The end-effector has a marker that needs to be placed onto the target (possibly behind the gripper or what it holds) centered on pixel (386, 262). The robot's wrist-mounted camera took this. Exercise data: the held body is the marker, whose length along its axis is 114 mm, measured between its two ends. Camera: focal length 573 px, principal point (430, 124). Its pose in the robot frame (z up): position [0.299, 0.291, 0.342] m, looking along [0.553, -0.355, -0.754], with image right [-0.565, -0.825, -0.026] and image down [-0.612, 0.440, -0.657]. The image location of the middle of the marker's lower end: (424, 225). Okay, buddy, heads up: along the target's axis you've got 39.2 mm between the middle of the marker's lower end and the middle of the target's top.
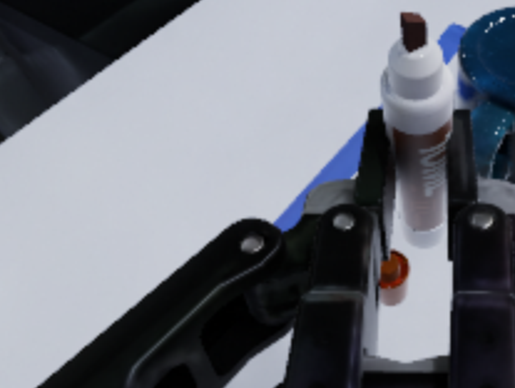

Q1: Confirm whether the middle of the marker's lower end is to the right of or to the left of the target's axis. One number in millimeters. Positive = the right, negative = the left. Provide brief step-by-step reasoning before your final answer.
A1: Lower end at (424, 225), target at (386, 262)
Gap along the axis ≈ 39.2 mm
Pushed straight on, it lands at (427, 274)
Its miss has a component of 39.1 px to the right
Scale that way ≈ 2.38 px/mm
Offset = 39.1 / 2.38 = 16.4 mm
Answer: 16.4
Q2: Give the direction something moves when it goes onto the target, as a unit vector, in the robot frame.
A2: [0.00, 0.00, -1.00]
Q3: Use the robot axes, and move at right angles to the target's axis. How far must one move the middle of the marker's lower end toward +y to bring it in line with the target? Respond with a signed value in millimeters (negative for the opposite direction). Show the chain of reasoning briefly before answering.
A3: Move to the right ≈ -16.4 mm, along [-0.45, -0.89, 0.00]
Move away from the viewer ≈ 8.0 mm, along [0.89, -0.45, 0.00]
y: -16.4 × -0.89 + 8.0 × -0.45 = 11.0 mm
Answer: 11.0
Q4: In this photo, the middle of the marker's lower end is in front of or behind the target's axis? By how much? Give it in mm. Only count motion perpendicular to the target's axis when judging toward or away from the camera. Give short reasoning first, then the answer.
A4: Lower end at (424, 225), target at (386, 262)
Gap along the axis ≈ 39.2 mm
Pushed straight on, it lands at (427, 274)
Its miss has a component of 17.3 px toward the viewer
Scale that way ≈ 2.17 px/mm
Offset = 17.3 / 2.17 = 8.0 mm
Answer: in front, 8.0 mm
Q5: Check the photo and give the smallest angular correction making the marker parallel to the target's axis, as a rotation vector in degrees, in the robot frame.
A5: [5, 9, 0]
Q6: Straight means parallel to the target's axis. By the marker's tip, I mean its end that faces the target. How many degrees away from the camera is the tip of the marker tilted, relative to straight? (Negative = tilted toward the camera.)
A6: 10°
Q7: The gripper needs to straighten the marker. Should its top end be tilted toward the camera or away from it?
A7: away
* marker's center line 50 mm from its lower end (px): (421, 162)
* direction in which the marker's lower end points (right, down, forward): [0.01, 0.52, 0.86]
